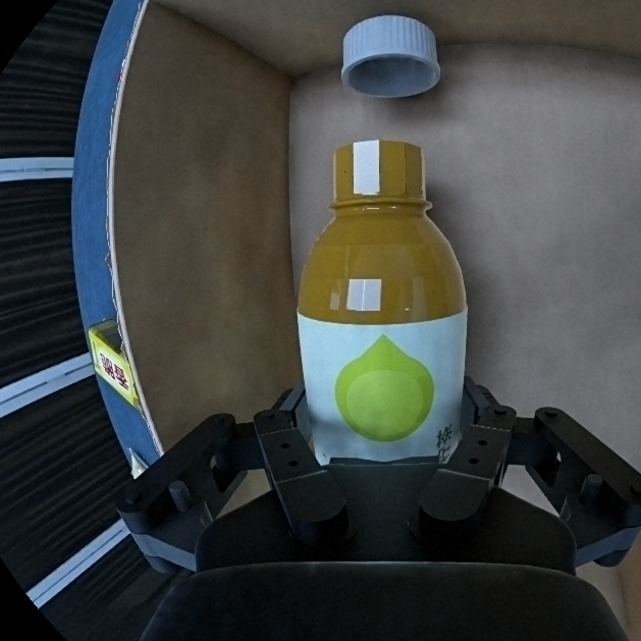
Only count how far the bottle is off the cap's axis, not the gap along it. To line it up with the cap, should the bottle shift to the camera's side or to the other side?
the other side

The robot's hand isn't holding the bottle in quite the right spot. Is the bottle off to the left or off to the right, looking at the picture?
It's off to the left.

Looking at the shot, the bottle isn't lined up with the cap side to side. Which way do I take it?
Right
